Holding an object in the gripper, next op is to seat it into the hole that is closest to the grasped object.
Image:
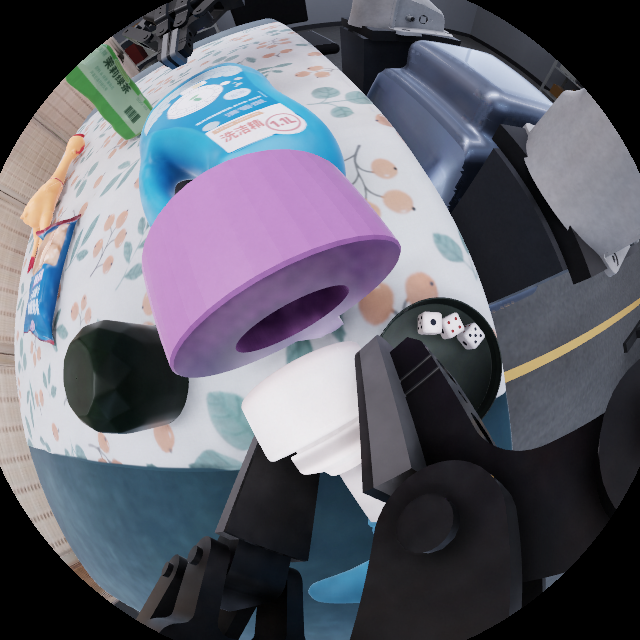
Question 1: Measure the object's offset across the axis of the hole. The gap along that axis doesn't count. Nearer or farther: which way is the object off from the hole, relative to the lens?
Nearer
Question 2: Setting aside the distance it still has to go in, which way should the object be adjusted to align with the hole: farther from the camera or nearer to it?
Farther
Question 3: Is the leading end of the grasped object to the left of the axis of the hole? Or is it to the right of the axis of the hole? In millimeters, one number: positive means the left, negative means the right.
+5.9
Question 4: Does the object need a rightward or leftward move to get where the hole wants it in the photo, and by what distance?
Rightward, 5.9 mm
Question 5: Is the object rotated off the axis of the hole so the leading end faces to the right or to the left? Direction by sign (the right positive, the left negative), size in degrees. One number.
-1
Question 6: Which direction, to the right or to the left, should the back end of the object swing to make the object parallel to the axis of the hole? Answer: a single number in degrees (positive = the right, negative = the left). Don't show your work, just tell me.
-1
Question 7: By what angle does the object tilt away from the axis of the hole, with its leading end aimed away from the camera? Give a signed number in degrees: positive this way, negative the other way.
+15
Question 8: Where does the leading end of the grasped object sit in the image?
(302, 380)
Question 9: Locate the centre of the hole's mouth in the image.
(294, 322)
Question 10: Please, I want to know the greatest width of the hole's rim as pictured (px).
128 px
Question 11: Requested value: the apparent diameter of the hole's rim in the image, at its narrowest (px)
30 px
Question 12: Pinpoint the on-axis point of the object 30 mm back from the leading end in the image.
(362, 477)
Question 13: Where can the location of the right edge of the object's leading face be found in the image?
(358, 347)
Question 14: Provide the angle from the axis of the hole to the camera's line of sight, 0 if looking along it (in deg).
77°
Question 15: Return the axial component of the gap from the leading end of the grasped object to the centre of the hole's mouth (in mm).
16.0 mm
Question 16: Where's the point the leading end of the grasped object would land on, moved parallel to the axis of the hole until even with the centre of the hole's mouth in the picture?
(274, 328)
